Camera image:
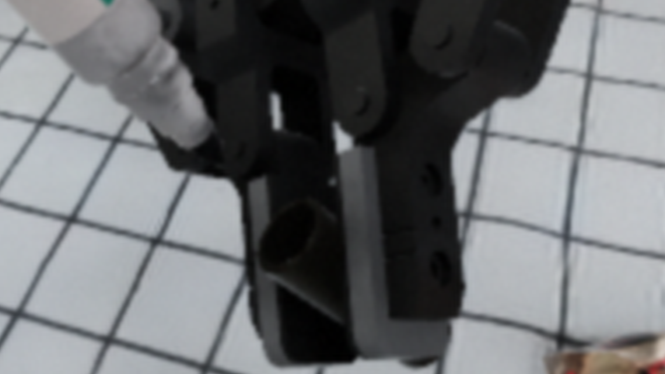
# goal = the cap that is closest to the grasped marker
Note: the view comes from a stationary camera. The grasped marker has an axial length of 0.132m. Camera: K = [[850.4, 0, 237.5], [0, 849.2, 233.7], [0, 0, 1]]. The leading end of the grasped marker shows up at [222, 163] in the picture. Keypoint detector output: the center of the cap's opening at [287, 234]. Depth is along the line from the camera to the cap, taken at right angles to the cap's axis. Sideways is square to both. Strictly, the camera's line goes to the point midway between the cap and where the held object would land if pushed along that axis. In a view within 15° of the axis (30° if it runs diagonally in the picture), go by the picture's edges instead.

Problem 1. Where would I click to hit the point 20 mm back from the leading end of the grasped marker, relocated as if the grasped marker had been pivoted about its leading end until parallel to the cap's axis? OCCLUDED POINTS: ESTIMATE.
[136, 95]
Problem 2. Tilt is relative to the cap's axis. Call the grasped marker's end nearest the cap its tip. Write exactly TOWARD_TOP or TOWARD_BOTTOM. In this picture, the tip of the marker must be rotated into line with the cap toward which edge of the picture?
TOWARD_TOP
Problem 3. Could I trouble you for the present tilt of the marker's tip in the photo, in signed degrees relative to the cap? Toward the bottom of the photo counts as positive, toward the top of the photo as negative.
+8°
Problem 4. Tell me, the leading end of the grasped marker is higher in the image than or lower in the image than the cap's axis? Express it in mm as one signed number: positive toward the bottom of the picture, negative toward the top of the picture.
-2.8
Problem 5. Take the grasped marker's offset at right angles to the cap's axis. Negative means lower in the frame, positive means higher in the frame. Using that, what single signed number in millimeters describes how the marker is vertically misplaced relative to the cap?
+2.8 mm
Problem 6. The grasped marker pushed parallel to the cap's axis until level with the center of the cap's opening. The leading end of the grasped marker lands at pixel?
[291, 218]
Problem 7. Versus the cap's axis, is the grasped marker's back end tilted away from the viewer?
no
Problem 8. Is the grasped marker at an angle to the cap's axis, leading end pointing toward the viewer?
no
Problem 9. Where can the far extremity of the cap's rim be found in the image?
[272, 222]
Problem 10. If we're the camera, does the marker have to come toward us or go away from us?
toward us
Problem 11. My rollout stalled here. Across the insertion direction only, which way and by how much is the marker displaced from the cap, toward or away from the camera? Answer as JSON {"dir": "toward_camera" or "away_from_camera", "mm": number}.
{"dir": "away_from_camera", "mm": 2.3}
